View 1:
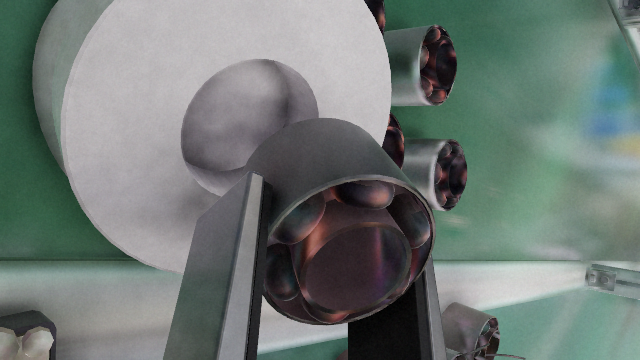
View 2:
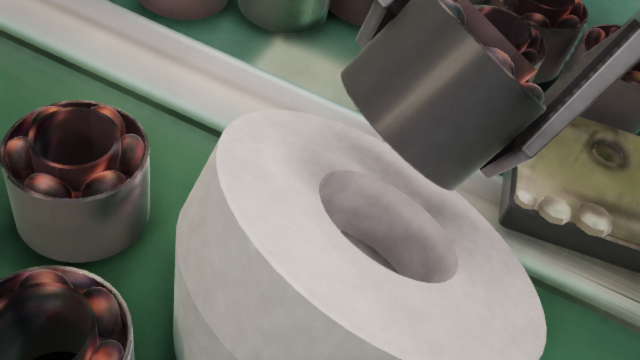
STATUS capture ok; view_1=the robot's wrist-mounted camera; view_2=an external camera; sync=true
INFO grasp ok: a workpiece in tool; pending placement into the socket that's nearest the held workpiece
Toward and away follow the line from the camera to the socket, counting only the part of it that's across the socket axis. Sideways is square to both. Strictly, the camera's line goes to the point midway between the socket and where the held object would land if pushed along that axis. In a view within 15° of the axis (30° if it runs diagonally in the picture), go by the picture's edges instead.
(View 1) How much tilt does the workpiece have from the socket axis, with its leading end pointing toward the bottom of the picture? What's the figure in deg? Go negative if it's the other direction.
-12

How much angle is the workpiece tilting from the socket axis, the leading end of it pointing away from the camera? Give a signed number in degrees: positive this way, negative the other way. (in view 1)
+8

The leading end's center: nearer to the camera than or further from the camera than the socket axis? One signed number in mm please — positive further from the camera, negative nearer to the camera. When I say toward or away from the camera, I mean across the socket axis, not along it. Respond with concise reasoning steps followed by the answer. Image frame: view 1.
View 1: leading end at (314, 188), socket at (254, 133)
View 2: leading end at (398, 130), socket at (389, 222)
Let g be the gap along the axis, d the offset away from view 1's camera, and s the offset downward in view 1
s ≈ 0.5 mm
In view 1 it looks 23.6 mm out along the axis: 0.53 g + 0.85 d = 23.6
In view 2 it looks 22.1 mm out along the axis: 0.9 g + 0.14 d + 0.42 s = 22.1
Solving: g = 22.2 mm, d = 14.0 mm
=> +14.0

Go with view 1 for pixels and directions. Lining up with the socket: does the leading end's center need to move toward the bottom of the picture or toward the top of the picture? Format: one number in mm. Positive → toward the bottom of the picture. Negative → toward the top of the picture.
-0.5
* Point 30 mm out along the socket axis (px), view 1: (300, 173)
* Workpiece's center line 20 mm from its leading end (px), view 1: (335, 228)
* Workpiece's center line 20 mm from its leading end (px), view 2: (452, 79)
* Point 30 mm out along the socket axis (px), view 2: (450, 140)
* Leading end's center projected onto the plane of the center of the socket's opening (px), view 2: (357, 190)
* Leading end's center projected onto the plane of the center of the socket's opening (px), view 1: (281, 158)

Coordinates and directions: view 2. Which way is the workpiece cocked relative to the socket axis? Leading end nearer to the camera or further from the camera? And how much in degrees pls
9° nearer

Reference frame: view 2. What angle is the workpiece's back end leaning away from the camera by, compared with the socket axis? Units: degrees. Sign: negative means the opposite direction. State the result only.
+9

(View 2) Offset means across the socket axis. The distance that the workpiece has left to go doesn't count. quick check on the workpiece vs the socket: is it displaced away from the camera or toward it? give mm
away from the camera, 5.3 mm

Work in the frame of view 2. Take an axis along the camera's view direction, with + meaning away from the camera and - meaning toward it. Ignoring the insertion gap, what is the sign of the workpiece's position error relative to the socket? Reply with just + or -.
+
